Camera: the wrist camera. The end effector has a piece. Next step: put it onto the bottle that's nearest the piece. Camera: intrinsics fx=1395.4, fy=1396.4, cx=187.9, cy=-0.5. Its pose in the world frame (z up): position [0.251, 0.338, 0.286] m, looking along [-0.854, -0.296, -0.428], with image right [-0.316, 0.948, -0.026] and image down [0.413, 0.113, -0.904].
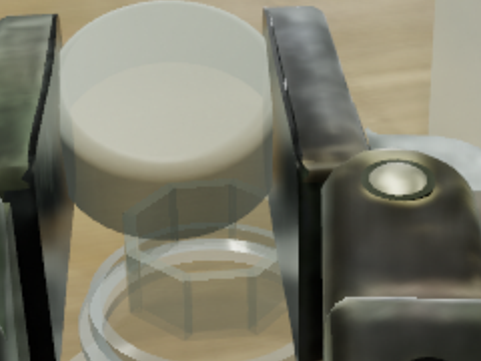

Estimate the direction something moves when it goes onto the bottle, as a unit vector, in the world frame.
[0.00, 0.00, -1.00]
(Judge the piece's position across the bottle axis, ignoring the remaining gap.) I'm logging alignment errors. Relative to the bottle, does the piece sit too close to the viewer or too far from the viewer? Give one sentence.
It sits too far from the viewer.
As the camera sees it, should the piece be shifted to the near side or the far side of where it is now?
the near side
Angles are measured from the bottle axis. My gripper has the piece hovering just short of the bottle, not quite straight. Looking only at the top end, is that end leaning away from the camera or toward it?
Toward the camera.
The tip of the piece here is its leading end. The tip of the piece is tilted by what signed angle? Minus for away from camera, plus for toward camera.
-19°
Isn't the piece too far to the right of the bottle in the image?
No
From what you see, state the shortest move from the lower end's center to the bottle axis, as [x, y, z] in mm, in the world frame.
[3.3, 5.7, 0.0]
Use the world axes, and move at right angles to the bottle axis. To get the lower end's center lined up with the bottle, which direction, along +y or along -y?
+y
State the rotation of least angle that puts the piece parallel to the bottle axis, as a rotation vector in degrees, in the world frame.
[6, -18, 0]
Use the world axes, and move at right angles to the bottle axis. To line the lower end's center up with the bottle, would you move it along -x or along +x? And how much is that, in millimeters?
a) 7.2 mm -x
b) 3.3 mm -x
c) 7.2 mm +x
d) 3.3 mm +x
d
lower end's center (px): [169, 146]
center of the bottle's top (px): [210, 226]
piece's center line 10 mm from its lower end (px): [165, 85]
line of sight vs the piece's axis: 40°
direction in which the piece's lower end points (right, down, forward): [0.03, 0.72, 0.70]
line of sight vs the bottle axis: 55°
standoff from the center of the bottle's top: 7.4 mm
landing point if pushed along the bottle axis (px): [171, 202]
